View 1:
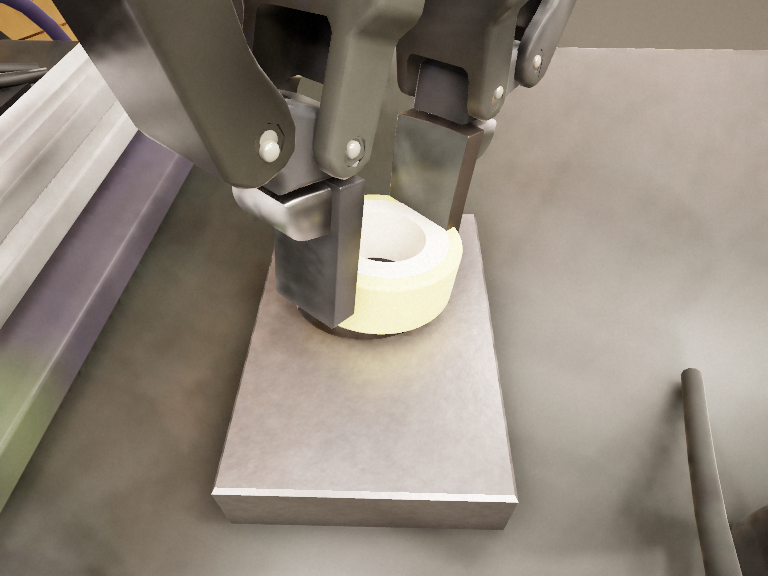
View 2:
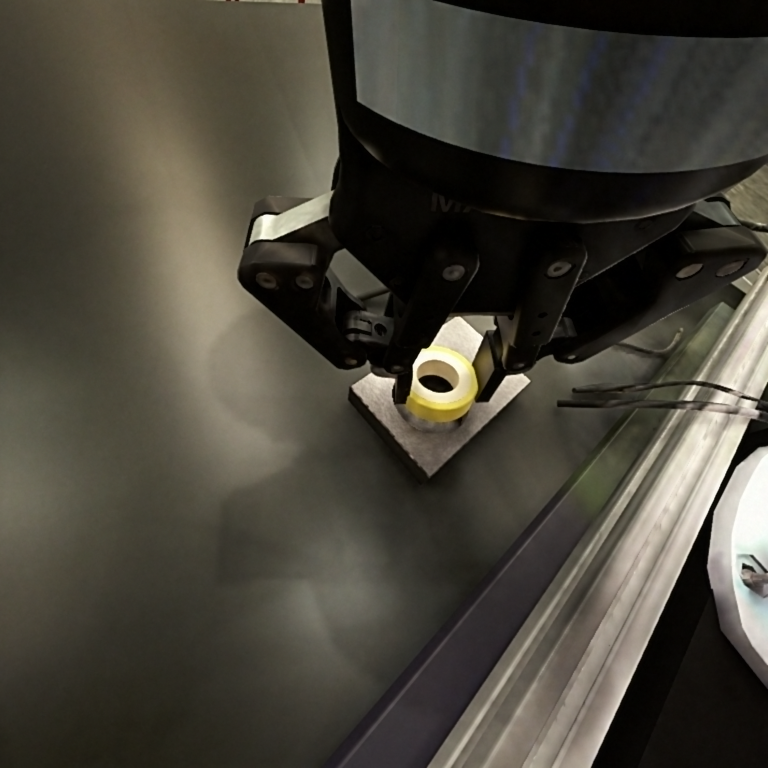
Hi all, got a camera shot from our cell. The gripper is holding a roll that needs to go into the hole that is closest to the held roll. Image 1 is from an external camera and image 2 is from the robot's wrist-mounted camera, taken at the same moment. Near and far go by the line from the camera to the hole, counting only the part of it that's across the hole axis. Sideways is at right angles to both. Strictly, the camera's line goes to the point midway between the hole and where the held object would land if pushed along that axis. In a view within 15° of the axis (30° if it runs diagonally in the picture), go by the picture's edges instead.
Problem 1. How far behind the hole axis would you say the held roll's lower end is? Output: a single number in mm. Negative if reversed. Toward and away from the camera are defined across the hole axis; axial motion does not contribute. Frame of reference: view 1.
-3.3

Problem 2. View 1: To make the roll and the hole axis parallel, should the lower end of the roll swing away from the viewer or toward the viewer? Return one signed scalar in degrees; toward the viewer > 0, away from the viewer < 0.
-3

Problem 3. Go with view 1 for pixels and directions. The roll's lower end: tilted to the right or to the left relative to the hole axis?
left
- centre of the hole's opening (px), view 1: [370, 281]
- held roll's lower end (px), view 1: [376, 281]
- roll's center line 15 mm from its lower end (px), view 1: [383, 240]
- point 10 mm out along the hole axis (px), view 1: [369, 256]
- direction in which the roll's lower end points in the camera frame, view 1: [-0.13, 0.71, 0.69]
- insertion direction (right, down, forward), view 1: [0.00, 0.68, 0.74]
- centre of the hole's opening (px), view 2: [430, 398]
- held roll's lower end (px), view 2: [434, 390]
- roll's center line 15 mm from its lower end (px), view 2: [438, 375]
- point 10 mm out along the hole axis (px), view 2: [436, 390]
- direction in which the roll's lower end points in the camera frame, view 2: [-0.02, 0.53, 0.85]
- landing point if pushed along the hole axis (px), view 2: [432, 393]
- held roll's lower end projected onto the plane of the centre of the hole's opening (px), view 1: [376, 289]
